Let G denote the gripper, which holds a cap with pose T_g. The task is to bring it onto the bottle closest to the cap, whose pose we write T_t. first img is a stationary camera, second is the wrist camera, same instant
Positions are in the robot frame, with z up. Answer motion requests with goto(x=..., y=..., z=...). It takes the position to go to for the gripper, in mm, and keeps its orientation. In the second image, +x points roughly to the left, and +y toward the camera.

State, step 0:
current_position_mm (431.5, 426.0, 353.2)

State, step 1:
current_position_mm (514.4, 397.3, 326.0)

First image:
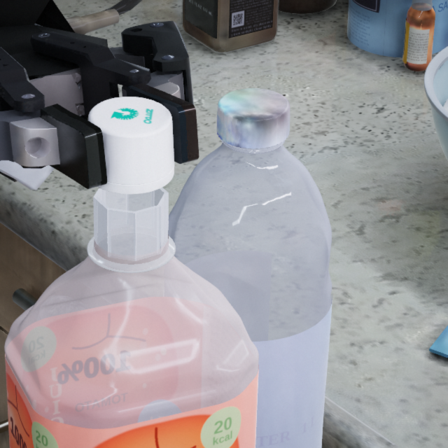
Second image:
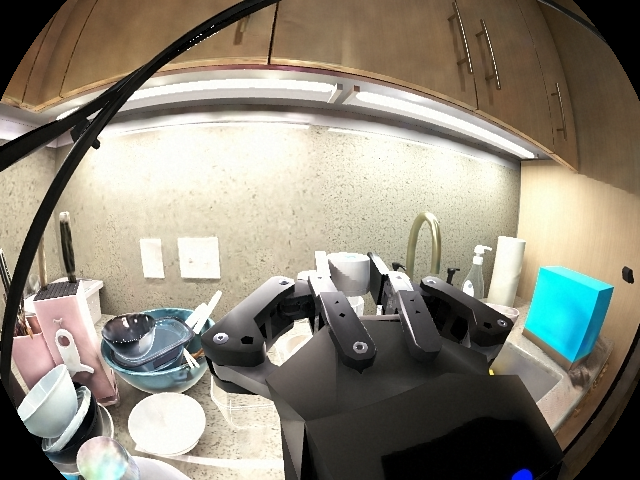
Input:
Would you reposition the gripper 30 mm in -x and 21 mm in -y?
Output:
goto(x=484.4, y=376.3, z=326.0)
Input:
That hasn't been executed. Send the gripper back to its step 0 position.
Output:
goto(x=431.5, y=426.0, z=353.2)
